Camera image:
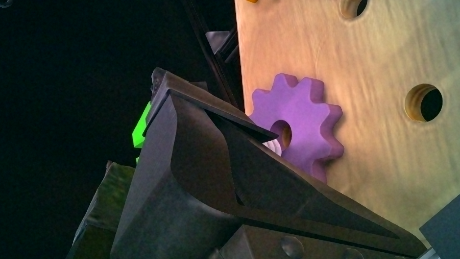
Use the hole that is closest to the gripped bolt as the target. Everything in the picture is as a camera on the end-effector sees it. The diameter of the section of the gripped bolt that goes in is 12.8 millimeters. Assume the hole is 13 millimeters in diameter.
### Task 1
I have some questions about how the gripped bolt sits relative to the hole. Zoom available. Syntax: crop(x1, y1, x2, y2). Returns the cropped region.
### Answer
crop(240, 120, 350, 230)
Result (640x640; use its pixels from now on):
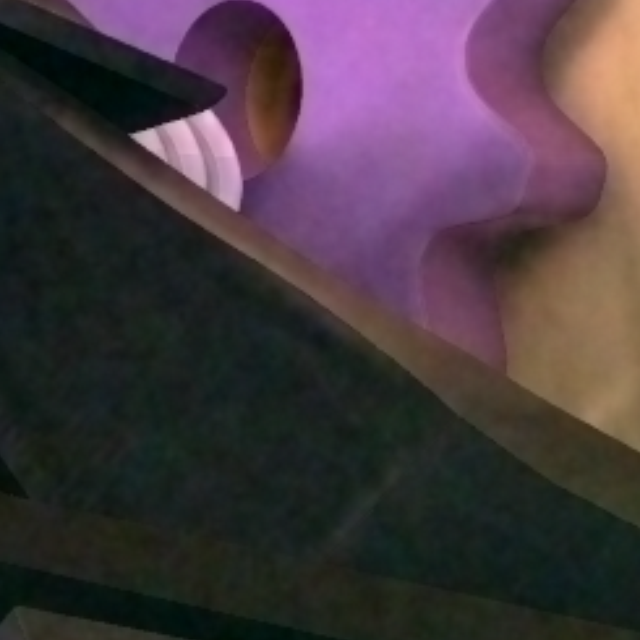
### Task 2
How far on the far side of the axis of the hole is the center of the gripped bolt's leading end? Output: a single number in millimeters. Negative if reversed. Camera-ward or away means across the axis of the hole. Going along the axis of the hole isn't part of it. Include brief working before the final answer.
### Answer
Leading end at [192, 177], hole at [232, 90]
Gap along the axis ≈ 5.2 mm
Pushed straight in, it lands at [243, 179]
Its miss has a component of 16.1 px toward the camera
Scale that way ≈ 10.01 px/mm
Offset = 16.1 / 10.01 = 1.6 mm
Answer: -1.6
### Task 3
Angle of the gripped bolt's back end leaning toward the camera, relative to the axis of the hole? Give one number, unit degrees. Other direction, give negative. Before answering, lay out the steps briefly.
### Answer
If it were straight, the gripped bolt would be seen about 45° from end-on
It's seen about 38° from end-on
Its back end leans 45 - 38 = 7° toward the camera, so its leading end points away from the camera
Answer: 7
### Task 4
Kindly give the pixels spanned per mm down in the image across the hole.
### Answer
13.7
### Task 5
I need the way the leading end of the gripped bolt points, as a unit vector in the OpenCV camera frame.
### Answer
[0.69, 0.08, 0.72]
